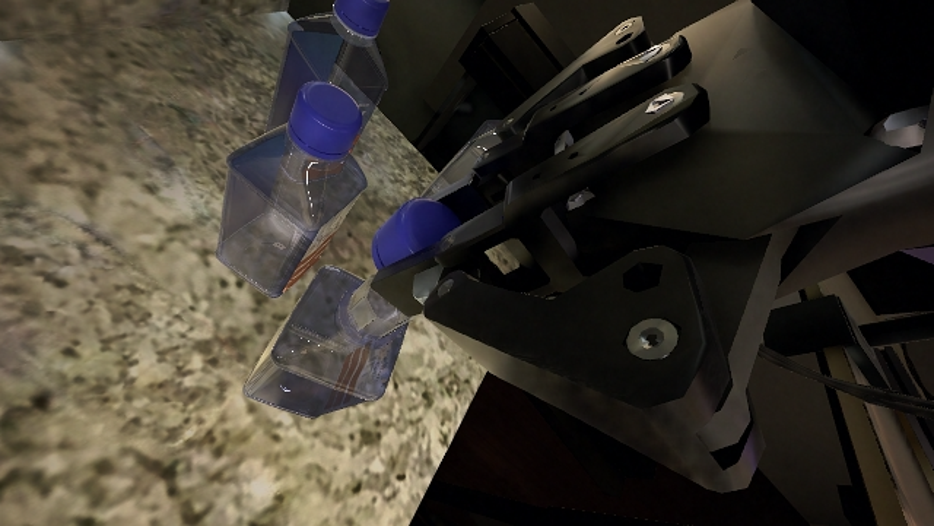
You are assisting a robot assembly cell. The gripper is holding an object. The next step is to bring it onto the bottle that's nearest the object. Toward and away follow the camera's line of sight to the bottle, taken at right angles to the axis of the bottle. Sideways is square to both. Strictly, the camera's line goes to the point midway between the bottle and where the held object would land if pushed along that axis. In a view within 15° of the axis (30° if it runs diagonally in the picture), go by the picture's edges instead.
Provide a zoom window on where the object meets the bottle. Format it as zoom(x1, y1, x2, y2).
zoom(300, 180, 480, 360)
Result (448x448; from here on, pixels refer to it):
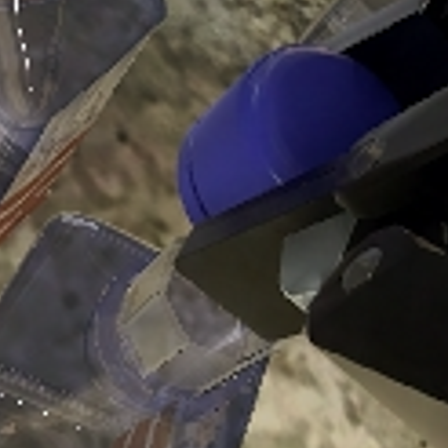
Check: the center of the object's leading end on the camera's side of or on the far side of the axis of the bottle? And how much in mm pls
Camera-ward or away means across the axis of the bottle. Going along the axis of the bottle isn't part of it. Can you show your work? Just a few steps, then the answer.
Leading end at x=268, y=189, bottle at x=231, y=293
Gap along the axis ≈ 14.1 mm
Pushed straight on, it lands at x=231, y=222
Its miss has a component of 46.1 px away from the camera
Scale that way ≈ 4.94 px/mm
Offset = 46.1 / 4.94 = 9.3 mm
Answer: 9.3 mm to the far side
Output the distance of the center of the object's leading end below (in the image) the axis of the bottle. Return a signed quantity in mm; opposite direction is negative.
-9.3
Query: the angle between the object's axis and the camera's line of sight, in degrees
39
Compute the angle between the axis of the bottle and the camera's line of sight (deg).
32
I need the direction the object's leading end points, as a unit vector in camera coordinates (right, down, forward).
[-0.61, 0.39, 0.69]
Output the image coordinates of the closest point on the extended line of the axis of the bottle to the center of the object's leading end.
x=269, y=263
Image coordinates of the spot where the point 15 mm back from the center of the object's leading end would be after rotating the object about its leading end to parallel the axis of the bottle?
x=313, y=148
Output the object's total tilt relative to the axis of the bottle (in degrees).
2
